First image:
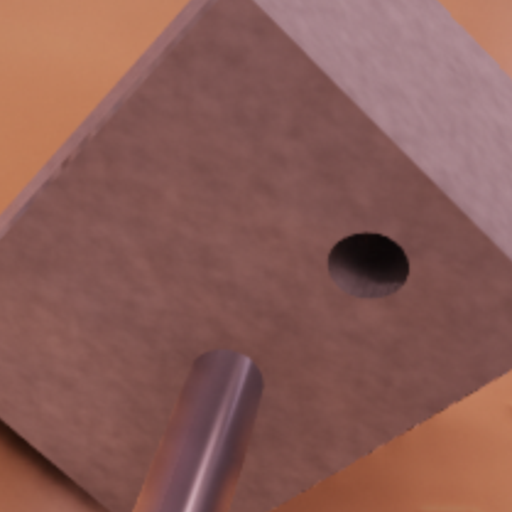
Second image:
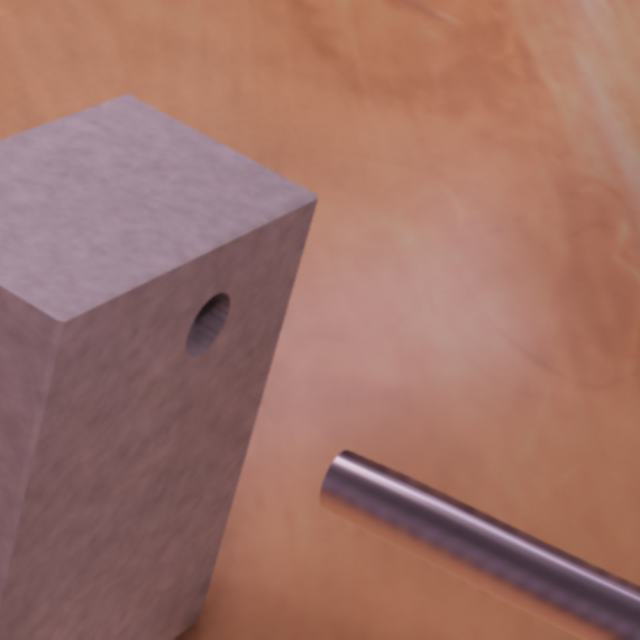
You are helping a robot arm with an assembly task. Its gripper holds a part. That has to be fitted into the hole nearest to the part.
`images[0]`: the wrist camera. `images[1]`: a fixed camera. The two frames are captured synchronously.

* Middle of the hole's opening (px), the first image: x=367, y=266
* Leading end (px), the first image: x=225, y=380
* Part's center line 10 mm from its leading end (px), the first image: x=207, y=441
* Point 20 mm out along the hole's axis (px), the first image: x=328, y=370
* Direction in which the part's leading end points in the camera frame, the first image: [0.28, -0.65, 0.70]
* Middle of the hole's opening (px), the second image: x=208, y=324
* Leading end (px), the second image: x=335, y=479
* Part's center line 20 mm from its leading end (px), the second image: x=482, y=546
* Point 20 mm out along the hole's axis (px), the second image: x=334, y=398
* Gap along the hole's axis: 27.0 mm
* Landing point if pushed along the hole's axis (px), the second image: x=162, y=375
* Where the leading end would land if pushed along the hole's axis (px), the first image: x=290, y=240
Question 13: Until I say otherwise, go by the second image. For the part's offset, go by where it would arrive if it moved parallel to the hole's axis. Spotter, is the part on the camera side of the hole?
Yes
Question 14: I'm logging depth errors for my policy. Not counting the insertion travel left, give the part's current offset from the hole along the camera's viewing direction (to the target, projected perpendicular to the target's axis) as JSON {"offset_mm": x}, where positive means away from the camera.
{"offset_mm": -4.2}
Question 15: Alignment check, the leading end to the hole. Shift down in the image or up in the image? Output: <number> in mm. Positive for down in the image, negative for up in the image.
-8.4
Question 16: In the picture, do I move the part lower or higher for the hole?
Move it higher in the picture.
